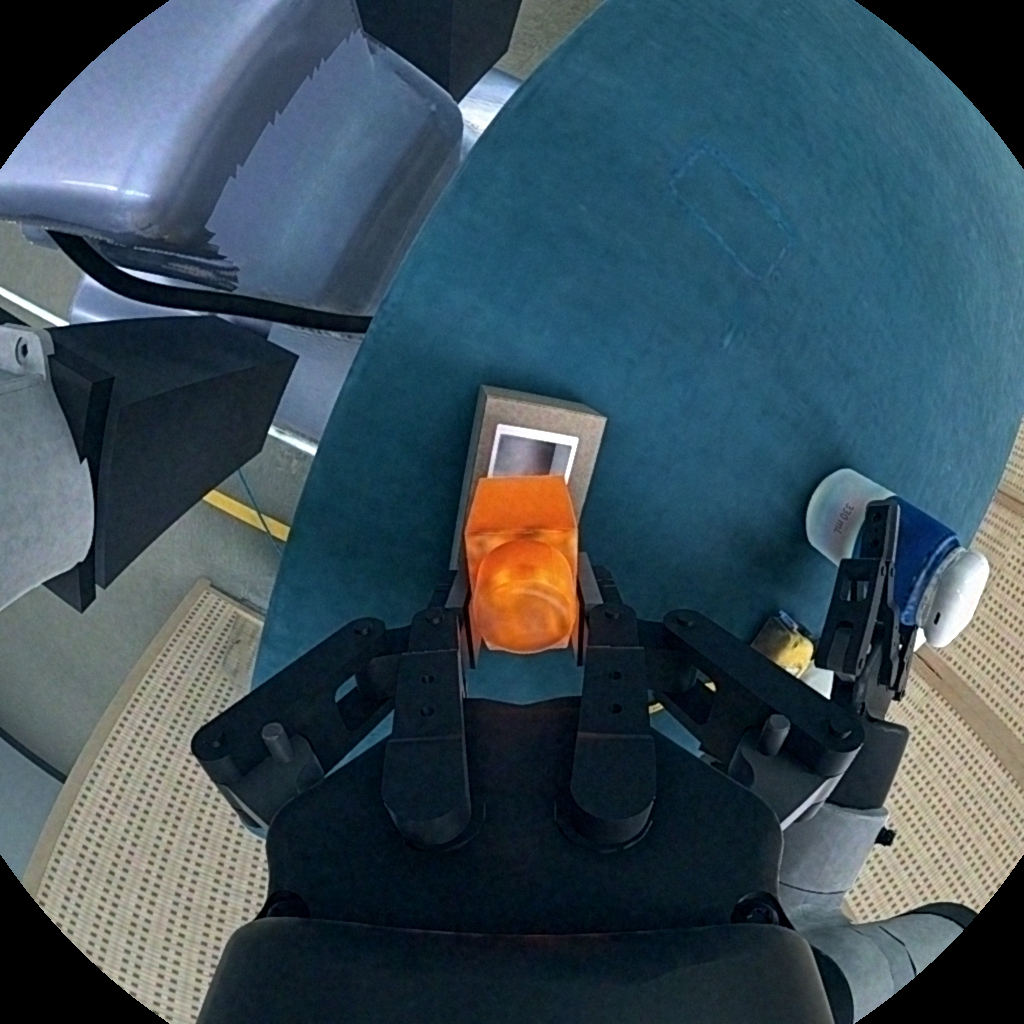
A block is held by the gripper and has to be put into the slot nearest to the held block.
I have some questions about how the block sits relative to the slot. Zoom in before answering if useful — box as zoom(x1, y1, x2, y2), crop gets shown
zoom(380, 380, 740, 740)
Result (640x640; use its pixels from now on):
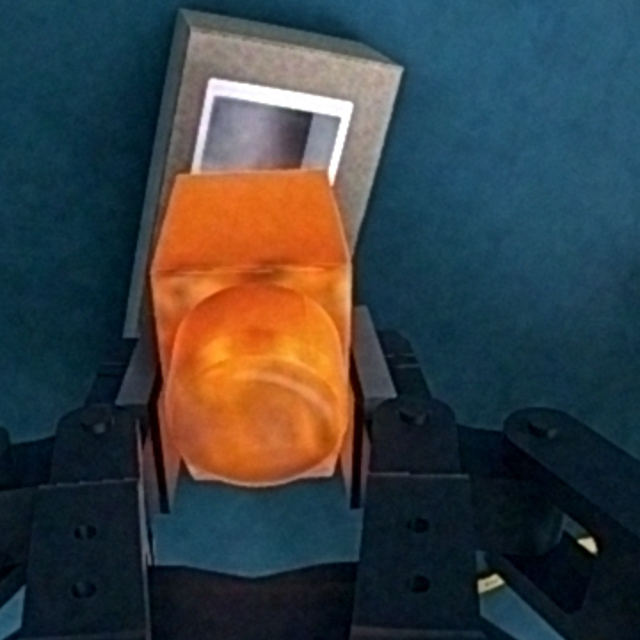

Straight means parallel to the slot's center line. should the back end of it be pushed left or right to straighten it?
right

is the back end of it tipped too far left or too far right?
left

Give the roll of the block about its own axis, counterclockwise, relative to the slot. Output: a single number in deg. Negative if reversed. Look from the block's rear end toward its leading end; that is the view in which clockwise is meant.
14

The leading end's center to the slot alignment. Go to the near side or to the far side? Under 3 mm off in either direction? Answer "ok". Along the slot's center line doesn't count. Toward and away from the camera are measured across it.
near side

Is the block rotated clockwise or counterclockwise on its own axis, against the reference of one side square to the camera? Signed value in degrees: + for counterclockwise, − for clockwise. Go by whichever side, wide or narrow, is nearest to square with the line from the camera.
2
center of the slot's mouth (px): [251, 230]
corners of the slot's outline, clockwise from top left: [214, 94], [342, 116], [283, 345], [168, 334]
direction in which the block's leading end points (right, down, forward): [0.03, -0.42, 0.91]
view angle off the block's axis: 30°
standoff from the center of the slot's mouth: 0.0266 m
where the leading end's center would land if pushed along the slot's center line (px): [239, 252]
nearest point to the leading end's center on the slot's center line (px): [272, 281]
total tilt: 10°
